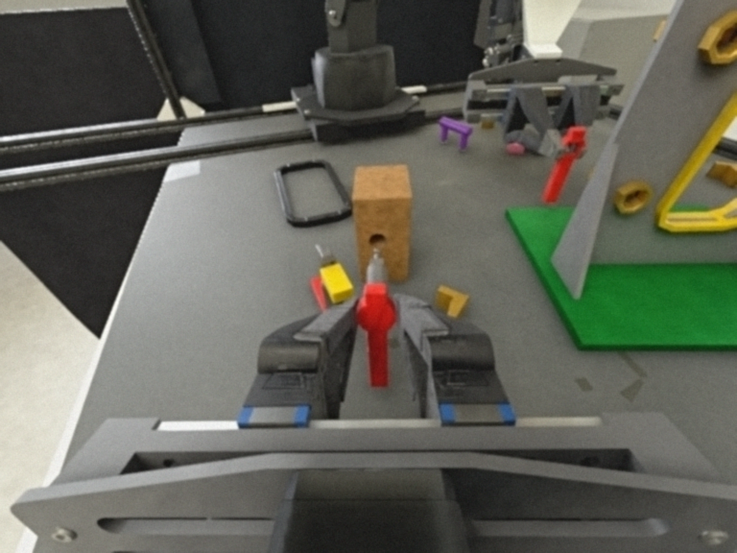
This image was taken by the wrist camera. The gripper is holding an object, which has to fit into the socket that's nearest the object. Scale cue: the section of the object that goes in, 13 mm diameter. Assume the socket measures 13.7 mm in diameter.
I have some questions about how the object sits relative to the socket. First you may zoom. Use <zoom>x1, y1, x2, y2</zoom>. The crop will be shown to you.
<zoom>320, 200, 420, 300</zoom>
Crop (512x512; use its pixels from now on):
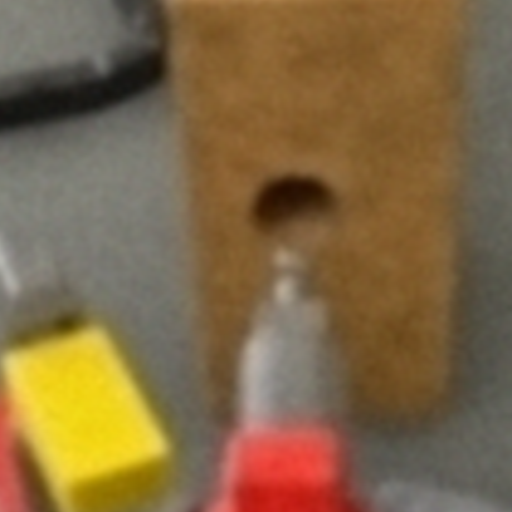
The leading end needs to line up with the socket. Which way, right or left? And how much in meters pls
Right, 0.0004 m
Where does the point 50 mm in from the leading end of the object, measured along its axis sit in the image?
(290, 476)
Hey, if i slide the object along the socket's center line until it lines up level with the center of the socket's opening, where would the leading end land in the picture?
(293, 201)
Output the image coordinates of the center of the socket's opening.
(296, 212)
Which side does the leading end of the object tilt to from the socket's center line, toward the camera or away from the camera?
Away
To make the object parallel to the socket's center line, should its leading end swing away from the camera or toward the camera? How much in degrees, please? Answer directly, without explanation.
Toward, 12 degrees
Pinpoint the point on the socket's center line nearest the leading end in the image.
(296, 286)
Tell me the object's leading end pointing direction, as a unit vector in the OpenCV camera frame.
[0.03, -0.52, 0.85]
